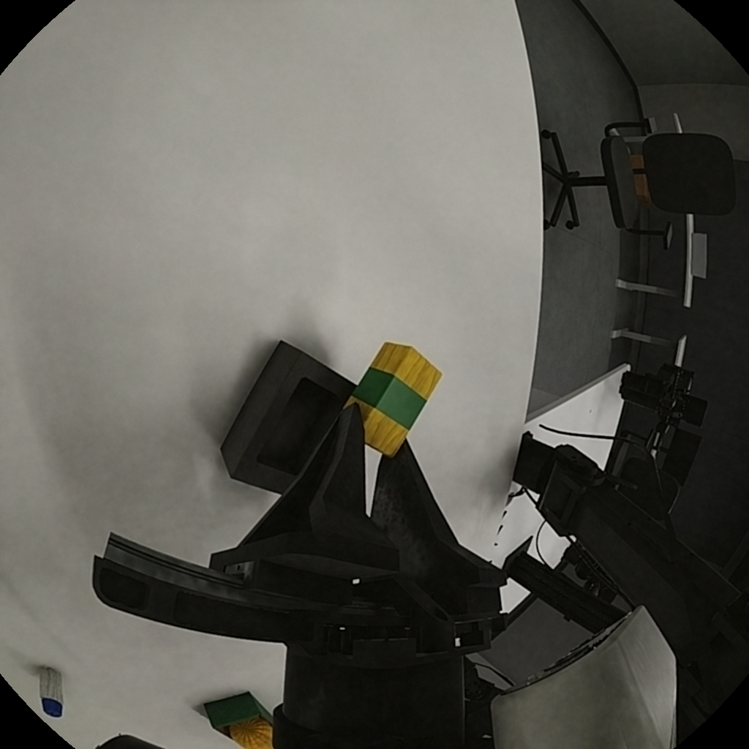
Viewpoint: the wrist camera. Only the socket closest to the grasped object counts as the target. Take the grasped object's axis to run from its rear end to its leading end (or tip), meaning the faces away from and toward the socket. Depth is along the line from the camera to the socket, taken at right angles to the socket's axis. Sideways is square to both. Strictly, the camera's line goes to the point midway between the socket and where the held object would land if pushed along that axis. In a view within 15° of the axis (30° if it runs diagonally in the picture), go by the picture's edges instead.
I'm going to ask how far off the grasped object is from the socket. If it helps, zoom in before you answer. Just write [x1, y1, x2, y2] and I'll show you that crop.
[200, 270, 480, 550]
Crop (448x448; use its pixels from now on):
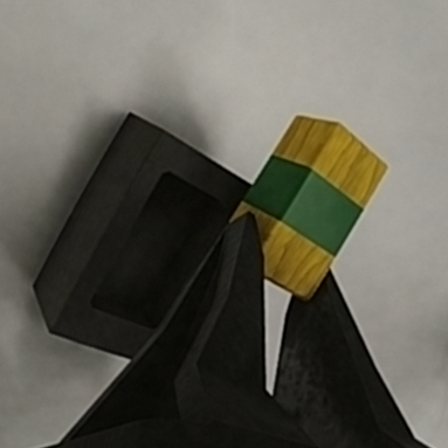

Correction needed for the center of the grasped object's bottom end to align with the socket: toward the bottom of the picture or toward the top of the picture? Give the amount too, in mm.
down, 36.4 mm

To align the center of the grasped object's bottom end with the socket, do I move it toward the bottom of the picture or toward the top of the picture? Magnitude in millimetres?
down, 36.4 mm

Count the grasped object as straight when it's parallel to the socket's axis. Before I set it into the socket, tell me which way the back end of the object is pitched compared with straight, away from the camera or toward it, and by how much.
Toward the camera by 6°

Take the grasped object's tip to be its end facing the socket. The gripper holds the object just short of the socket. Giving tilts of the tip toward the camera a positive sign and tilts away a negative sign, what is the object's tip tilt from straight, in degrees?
-6°

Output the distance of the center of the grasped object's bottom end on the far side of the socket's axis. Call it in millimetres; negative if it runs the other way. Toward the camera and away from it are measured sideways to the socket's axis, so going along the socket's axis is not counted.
16.4

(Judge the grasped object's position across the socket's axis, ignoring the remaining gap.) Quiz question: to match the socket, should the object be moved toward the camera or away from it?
Toward it

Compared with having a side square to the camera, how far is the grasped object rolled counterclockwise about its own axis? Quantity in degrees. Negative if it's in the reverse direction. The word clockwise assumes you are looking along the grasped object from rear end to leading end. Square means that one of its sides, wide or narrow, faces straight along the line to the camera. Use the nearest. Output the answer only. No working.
-9
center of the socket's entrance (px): (159, 255)
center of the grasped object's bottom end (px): (283, 197)
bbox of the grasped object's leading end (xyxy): [212, 111, 347, 277]
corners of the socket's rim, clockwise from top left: (165, 168), (229, 205), (156, 330), (87, 305)
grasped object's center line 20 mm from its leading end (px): (320, 213)

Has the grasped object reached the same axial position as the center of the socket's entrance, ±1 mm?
no
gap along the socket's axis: 11.1 mm
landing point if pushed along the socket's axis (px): (264, 186)
